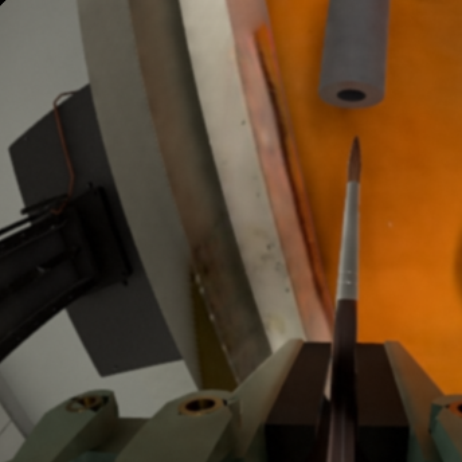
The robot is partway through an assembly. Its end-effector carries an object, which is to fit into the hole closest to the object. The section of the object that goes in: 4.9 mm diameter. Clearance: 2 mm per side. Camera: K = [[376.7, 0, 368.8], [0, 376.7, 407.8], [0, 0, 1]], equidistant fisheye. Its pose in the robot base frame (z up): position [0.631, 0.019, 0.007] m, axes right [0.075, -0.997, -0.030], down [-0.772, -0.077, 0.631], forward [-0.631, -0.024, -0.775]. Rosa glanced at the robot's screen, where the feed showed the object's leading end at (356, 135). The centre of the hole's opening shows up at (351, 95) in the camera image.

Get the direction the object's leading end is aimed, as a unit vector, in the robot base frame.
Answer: [0.84, 0.04, -0.54]
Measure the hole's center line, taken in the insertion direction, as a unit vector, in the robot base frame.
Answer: [0.94, 0.03, -0.34]
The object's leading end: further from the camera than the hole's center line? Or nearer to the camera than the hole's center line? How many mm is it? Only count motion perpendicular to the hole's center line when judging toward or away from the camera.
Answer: Further, 3.6 mm
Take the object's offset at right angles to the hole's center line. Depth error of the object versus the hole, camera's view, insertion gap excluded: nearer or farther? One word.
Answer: farther
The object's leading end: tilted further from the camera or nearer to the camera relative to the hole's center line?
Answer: Further
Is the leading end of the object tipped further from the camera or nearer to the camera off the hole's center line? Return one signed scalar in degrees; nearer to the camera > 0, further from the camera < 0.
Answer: -13.2
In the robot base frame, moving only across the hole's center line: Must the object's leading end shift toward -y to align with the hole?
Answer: No
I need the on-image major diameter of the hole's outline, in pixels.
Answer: 29 px
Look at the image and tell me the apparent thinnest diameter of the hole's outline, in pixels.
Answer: 12 px
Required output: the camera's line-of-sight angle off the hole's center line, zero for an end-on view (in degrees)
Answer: 62.1°
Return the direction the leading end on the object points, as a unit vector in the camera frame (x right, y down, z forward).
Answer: [0.04, -0.99, -0.11]
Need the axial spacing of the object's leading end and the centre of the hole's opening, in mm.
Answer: 13.2 mm
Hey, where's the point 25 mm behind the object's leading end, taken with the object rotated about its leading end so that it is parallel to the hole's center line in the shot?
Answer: (352, 208)
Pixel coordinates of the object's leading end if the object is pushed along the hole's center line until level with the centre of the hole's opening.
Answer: (359, 100)
